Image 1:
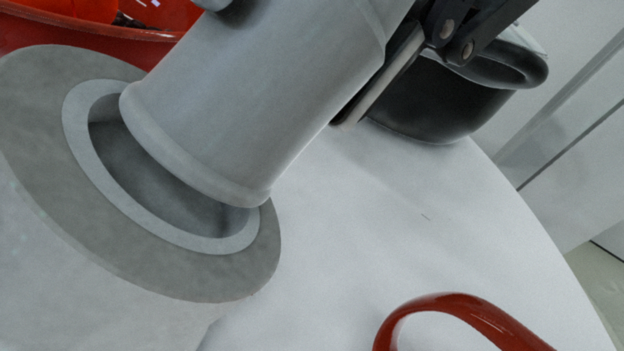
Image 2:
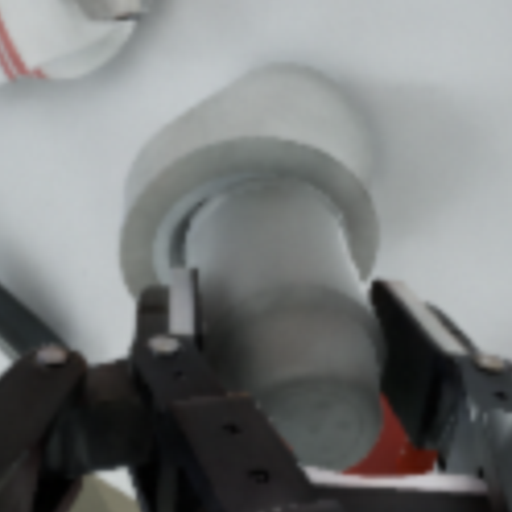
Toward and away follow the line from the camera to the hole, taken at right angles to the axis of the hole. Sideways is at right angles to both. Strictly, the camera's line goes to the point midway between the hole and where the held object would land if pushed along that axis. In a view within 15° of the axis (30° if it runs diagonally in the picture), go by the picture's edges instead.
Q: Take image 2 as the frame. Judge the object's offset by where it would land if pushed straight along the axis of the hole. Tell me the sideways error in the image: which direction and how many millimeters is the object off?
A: Right, 5.3 mm

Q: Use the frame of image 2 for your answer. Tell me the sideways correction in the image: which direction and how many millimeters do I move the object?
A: Left, 5.3 mm

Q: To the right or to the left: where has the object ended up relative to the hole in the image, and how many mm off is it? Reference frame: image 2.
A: To the right, 5.3 mm

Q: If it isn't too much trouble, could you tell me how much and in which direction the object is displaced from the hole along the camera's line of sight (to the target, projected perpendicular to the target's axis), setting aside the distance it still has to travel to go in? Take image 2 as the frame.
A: 3.4 mm toward the camera

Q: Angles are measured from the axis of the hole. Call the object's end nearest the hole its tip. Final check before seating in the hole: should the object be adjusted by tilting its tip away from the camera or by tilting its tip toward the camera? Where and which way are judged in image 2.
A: It should be adjusted by tilting its tip 7.2° toward the camera.
